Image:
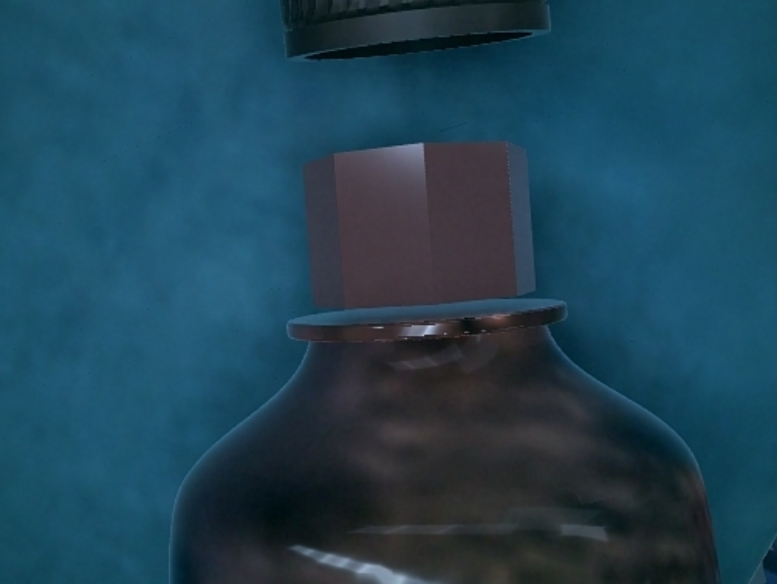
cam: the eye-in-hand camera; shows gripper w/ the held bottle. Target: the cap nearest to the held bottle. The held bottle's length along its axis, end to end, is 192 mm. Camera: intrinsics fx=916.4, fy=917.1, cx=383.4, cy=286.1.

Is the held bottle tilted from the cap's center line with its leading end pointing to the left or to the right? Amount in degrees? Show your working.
Leading end at [414, 156]
30 mm back along its center line: [433, 419]
If it were straight, that would be at [439, 408]
The difference has a component of 5.8 px to the left
At about 8.57 px/mm, that's 5.8 / 8.57 = 0.7 mm
Its back end leans asin(0.7 / 30) = 1° that way, so its leading end points to the right
=> 1° right
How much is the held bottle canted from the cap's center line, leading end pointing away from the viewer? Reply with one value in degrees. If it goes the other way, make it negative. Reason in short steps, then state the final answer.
If it were straight, the held bottle would be seen about 94° from end-on
It's seen about 84° from end-on
Its back end leans 94 - 84 = 10° toward the viewer, so its leading end points away from the viewer
=> 10
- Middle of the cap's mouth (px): [417, 46]
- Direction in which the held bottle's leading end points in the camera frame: [-0.07, -1.00, -0.04]
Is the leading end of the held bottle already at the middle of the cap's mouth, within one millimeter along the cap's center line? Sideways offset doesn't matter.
No
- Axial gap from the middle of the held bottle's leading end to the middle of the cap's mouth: 12.3 mm
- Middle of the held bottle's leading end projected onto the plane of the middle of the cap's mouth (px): [403, 44]
